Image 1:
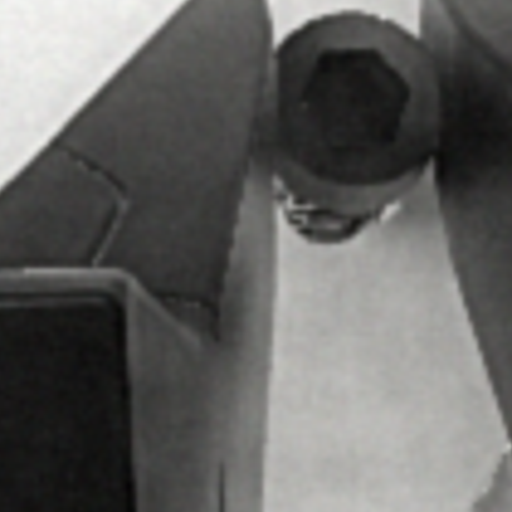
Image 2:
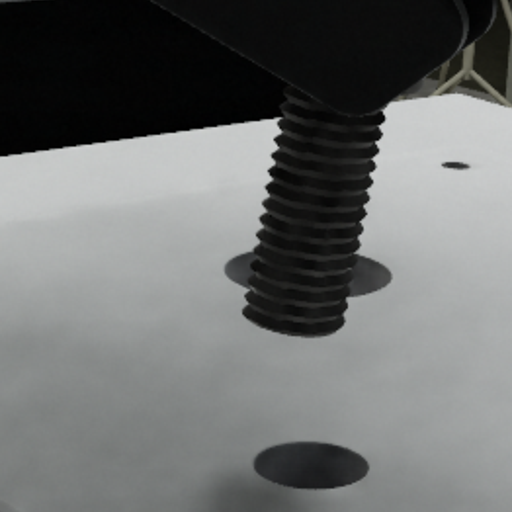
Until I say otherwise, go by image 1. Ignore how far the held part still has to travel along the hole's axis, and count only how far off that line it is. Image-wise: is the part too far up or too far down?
Too far down
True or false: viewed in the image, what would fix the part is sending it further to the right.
True
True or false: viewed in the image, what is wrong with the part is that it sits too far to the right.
False
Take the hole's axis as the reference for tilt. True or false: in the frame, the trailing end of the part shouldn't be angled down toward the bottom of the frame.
False
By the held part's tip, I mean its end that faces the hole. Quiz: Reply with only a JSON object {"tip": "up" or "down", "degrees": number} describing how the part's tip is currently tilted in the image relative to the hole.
{"tip": "down", "degrees": 7}
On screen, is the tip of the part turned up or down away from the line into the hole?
down
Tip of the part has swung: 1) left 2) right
2
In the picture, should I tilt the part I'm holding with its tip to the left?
Yes
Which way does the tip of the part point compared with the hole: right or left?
Right
